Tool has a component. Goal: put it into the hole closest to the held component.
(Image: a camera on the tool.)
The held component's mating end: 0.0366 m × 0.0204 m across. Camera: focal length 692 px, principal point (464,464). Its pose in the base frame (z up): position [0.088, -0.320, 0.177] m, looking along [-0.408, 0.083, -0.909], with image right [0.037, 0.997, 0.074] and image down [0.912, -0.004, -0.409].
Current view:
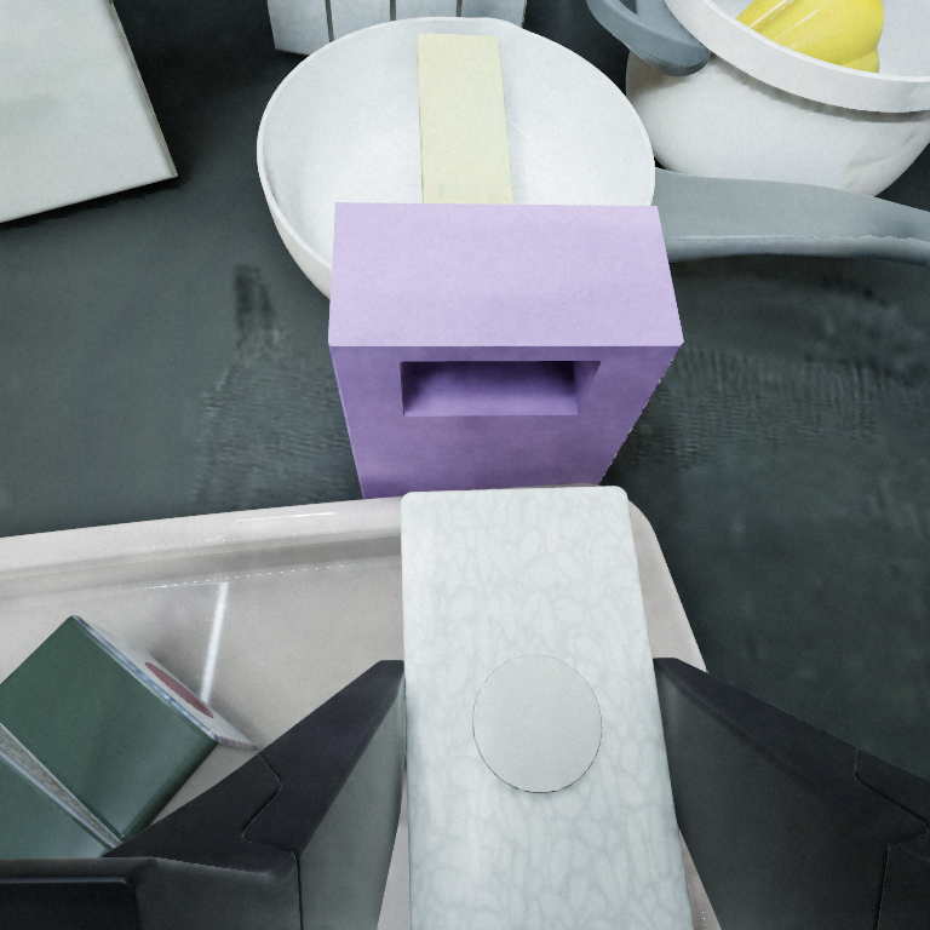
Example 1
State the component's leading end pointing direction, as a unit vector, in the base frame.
[-1.00, -0.02, 0.01]
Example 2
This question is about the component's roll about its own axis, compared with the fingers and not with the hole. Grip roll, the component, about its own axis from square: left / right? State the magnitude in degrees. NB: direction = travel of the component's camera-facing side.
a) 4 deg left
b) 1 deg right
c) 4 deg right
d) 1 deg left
c
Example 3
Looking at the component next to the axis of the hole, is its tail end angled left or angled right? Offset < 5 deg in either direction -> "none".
none
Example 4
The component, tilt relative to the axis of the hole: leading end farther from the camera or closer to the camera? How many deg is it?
Closer, 1 deg
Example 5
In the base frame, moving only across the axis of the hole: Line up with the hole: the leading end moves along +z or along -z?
-z
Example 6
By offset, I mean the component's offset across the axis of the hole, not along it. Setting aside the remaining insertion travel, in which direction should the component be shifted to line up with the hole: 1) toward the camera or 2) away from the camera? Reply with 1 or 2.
2
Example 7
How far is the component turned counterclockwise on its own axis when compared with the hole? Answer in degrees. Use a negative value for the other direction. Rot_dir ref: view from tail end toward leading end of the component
-1
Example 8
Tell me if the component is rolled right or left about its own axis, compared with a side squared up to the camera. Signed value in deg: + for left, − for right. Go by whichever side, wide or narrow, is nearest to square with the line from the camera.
-9
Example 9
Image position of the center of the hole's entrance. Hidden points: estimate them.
(496,390)
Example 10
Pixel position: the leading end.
(507,509)
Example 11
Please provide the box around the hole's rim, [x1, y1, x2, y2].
[399, 360, 601, 416]
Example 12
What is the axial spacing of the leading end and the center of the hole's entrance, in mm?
27.4 mm
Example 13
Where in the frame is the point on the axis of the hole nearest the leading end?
(504,521)
